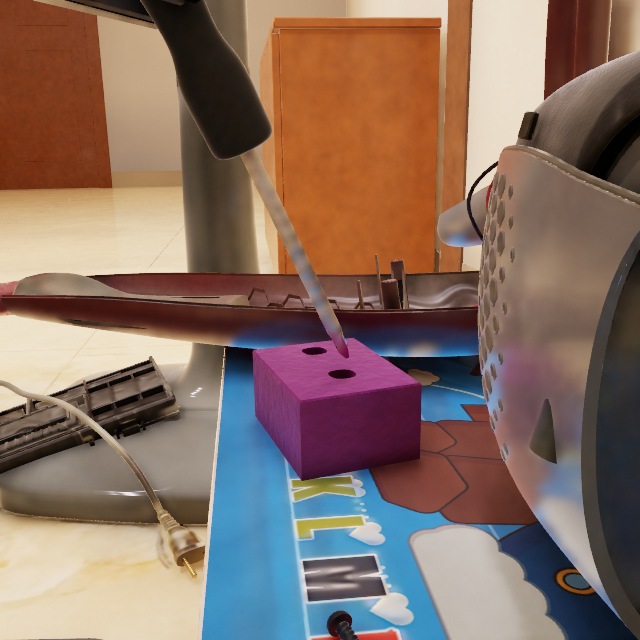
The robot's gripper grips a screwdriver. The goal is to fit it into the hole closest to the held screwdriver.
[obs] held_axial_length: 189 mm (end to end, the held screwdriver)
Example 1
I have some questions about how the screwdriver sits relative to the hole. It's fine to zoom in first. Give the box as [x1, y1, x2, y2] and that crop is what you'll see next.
[280, 270, 420, 410]
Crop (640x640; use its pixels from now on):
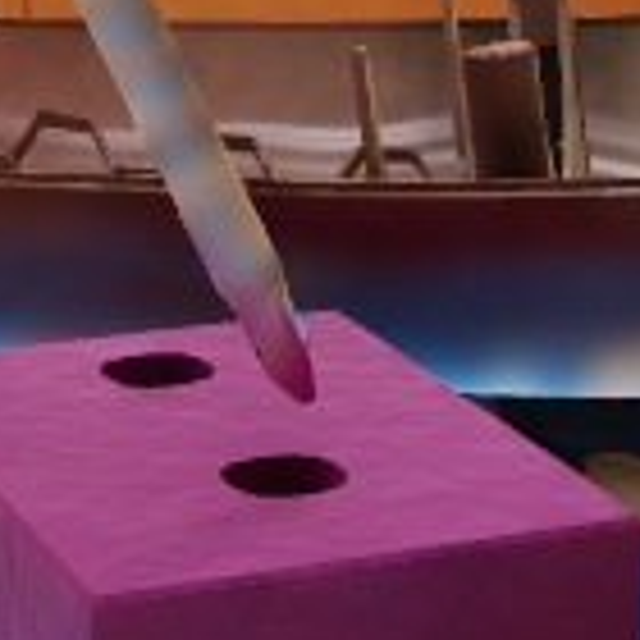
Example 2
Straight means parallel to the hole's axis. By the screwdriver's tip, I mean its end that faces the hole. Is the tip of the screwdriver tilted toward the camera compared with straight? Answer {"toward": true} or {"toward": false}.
{"toward": false}
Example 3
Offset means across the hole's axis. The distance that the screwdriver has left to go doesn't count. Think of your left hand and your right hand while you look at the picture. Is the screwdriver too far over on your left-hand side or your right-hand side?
It's too far over on the right-hand side.
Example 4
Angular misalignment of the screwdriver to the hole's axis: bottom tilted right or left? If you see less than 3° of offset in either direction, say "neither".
right
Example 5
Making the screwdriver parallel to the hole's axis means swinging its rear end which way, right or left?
right
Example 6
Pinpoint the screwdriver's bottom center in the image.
(309, 400)
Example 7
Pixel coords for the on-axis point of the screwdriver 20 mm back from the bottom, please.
(194, 163)
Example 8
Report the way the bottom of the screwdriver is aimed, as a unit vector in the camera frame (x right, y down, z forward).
[0.41, 0.82, 0.39]
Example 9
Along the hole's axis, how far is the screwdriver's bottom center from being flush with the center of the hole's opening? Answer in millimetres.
5.3 mm
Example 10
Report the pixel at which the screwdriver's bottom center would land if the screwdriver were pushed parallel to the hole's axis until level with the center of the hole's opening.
(309, 471)
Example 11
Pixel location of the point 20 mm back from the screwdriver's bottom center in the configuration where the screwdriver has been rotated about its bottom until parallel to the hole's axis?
(307, 123)
